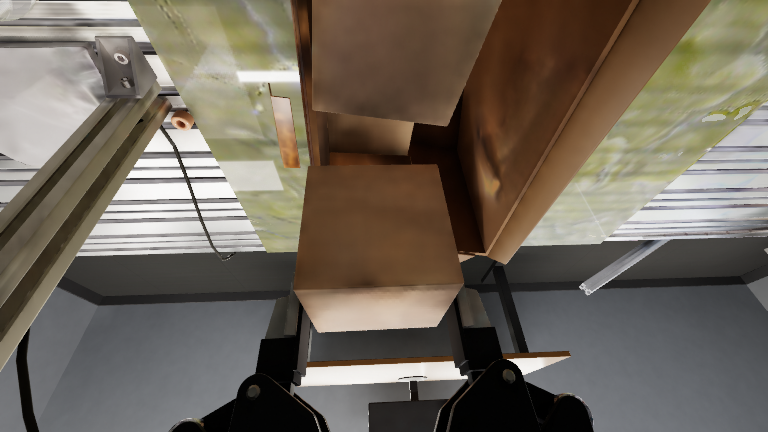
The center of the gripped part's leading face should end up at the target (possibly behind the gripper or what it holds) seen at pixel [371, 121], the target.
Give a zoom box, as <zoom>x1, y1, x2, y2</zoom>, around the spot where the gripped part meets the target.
<zoom>180, 0, 530, 350</zoom>
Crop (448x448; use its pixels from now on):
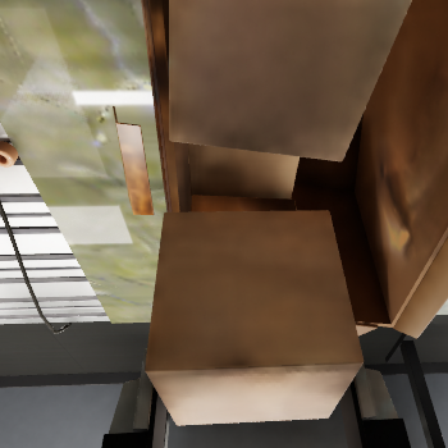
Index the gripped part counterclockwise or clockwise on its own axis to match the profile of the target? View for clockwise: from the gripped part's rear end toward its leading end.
Clockwise
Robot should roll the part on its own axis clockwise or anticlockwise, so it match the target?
clockwise
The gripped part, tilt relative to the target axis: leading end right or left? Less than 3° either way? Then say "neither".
neither
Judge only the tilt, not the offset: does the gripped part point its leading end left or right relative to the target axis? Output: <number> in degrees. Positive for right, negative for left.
-1
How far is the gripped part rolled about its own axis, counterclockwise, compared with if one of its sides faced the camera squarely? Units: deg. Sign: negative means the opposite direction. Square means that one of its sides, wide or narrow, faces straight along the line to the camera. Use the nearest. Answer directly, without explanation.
-2
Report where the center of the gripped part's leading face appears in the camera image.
[247, 258]
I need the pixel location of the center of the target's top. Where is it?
[244, 155]
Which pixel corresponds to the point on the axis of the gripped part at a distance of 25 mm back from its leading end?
[250, 313]
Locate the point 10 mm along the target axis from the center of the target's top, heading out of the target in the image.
[245, 168]
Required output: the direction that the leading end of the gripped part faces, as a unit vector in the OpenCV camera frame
[-0.06, -0.82, 0.57]
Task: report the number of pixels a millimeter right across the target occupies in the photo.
2.0
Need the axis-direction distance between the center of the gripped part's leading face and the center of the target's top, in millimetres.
65.9
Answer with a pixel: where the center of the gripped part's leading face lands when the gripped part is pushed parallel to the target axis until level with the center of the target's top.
[244, 155]
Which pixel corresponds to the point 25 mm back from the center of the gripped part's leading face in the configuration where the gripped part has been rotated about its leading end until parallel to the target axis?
[249, 312]
